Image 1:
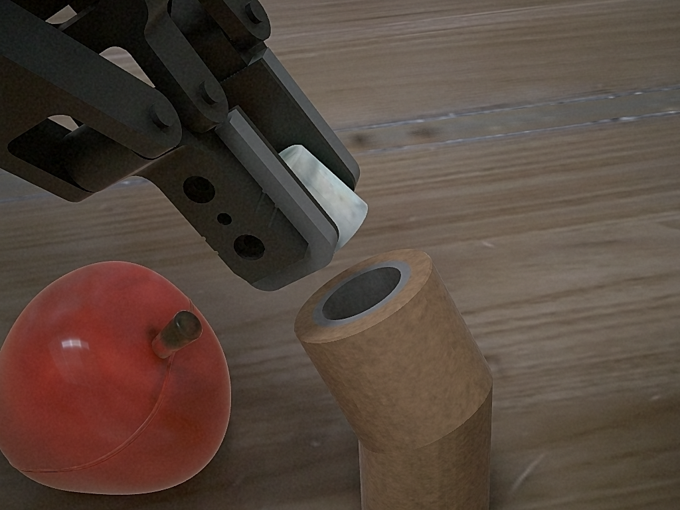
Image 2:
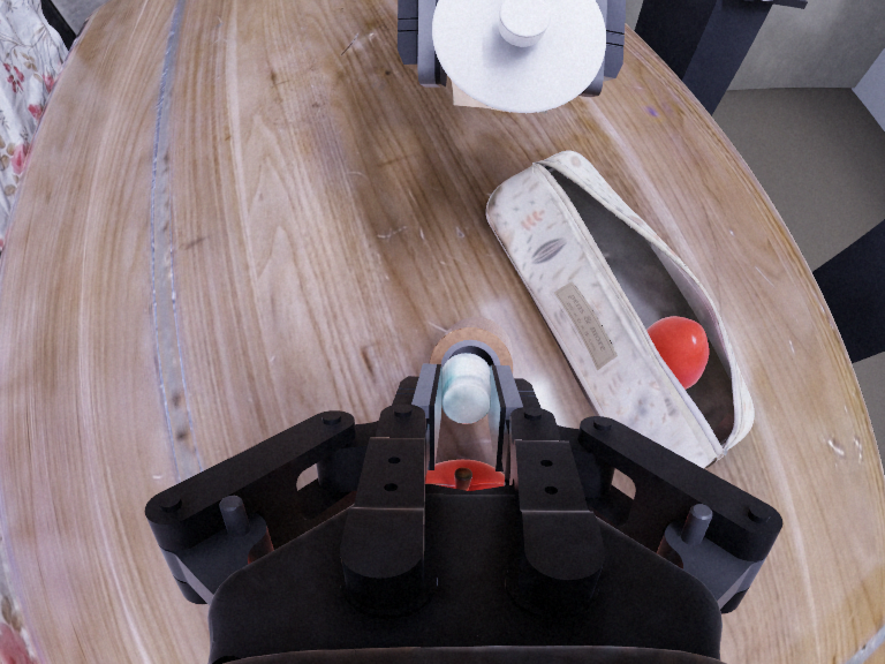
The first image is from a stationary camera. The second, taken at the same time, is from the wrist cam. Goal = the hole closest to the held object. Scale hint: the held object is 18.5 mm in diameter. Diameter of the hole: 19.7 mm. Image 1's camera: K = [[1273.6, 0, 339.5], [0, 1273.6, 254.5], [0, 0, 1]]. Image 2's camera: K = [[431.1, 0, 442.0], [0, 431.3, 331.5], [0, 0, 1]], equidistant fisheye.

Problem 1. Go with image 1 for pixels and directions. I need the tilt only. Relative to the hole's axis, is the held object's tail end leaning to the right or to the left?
Left

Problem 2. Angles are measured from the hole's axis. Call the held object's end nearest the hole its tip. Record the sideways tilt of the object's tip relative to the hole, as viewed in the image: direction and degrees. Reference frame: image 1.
Right, 14.5°

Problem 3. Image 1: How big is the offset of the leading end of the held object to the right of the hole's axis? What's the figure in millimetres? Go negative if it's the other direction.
2

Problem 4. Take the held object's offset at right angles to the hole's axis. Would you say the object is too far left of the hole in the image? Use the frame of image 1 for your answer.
No
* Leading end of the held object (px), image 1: (335, 233)
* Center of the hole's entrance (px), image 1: (361, 293)
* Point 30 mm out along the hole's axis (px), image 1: (297, 180)
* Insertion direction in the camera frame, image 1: [0.46, 0.81, 0.35]
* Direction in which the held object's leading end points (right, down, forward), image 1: [0.67, 0.67, 0.33]
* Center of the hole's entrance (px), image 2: (470, 369)
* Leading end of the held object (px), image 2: (466, 375)
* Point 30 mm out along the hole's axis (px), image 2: (463, 392)
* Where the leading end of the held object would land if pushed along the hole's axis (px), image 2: (469, 365)
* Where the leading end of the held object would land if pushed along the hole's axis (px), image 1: (367, 289)

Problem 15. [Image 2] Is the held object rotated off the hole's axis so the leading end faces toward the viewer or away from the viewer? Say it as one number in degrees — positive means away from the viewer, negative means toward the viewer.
-11.1

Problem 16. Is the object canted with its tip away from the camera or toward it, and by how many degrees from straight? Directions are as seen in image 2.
Tip toward the camera, 11.1°
